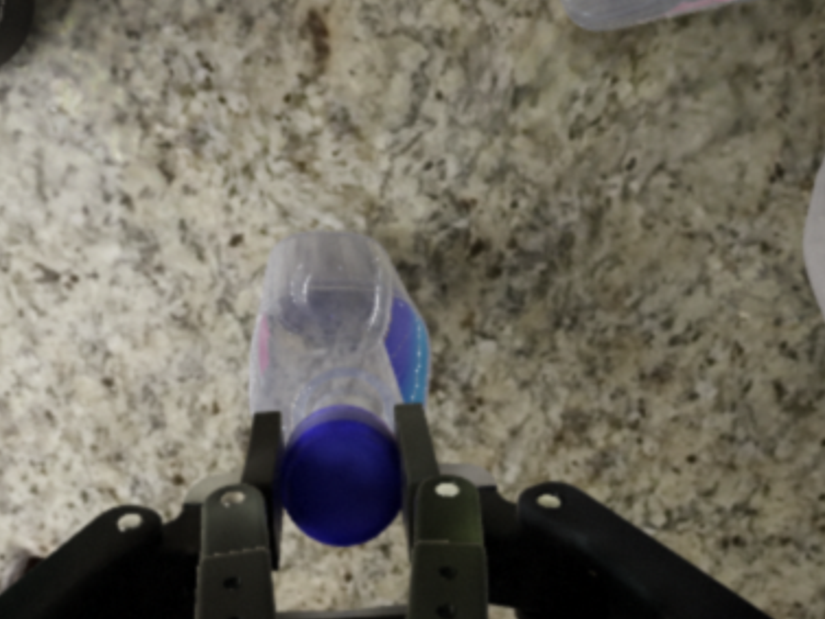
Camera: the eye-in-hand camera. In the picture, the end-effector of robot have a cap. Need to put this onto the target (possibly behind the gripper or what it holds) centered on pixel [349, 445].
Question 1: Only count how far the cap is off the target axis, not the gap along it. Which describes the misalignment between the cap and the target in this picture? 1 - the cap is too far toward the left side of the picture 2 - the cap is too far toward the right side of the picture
1

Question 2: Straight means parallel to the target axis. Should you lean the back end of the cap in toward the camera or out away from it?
away

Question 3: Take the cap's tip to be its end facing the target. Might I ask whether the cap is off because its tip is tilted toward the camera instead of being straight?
No

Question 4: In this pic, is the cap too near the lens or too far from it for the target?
Too near

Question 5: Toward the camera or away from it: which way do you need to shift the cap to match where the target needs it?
Away
